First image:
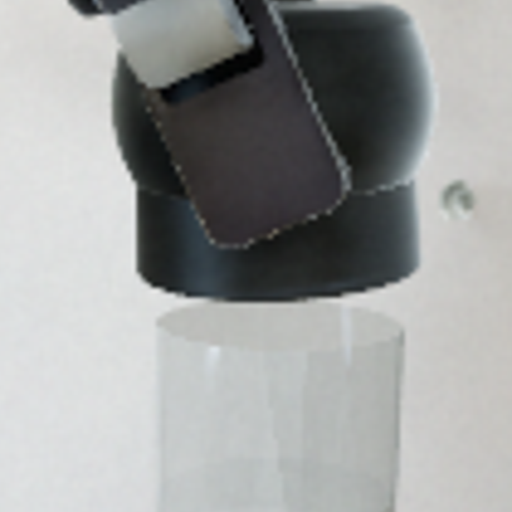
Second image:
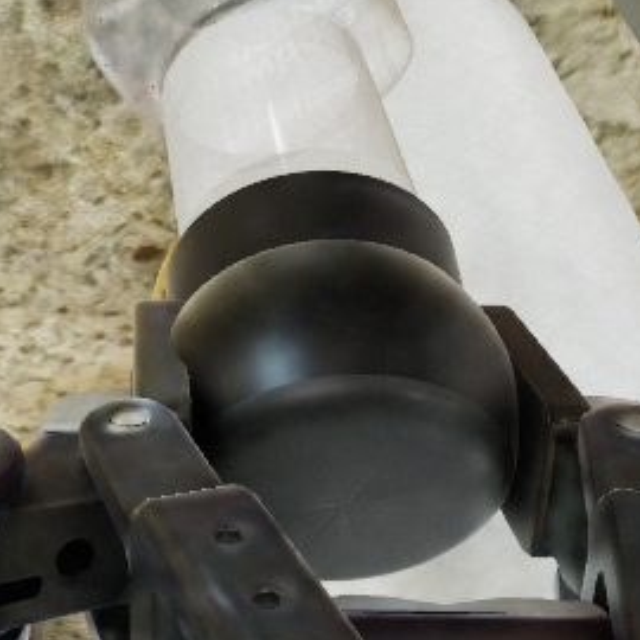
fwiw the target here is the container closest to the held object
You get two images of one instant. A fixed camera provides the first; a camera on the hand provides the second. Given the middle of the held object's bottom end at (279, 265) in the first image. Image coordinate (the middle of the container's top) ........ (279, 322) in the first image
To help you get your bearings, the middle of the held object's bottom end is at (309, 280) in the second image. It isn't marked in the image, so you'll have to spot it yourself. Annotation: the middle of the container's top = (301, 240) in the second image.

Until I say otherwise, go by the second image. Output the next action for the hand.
Tilt the held object's rear end 3.7 deg right and 4.1 deg away from the camera, pivoting on its leading end. Then slide it straight on.
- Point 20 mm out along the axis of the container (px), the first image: (282, 204)
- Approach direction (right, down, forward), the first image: [-0.03, 0.99, 0.10]
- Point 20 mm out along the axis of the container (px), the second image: (324, 328)
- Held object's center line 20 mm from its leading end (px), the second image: (323, 373)
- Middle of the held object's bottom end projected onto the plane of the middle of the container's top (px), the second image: (298, 239)
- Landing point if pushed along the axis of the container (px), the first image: (278, 323)
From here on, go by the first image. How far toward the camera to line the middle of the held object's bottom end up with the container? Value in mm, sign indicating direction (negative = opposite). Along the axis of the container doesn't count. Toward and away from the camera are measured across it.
-0.5
